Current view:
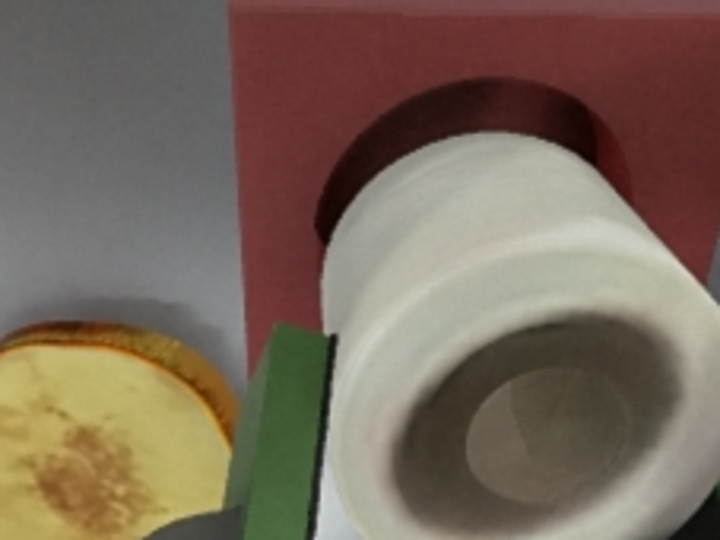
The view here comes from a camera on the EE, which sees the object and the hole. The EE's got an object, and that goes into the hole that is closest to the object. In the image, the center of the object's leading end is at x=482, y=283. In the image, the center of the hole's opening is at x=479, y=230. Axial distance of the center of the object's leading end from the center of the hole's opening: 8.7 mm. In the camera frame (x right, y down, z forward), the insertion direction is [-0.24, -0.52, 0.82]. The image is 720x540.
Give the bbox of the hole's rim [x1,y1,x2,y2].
[313, 76, 632, 359]
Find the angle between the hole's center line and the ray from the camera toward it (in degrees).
35°
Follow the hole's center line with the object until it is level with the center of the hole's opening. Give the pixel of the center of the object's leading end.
x=472, y=257
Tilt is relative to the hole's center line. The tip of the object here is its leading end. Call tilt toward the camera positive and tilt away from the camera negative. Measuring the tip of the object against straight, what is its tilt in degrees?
-9°
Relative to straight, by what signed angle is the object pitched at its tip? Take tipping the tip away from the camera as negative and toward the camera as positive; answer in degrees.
-9°
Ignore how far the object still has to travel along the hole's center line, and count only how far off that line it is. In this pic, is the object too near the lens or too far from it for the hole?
Too far
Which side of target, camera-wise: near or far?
Far.
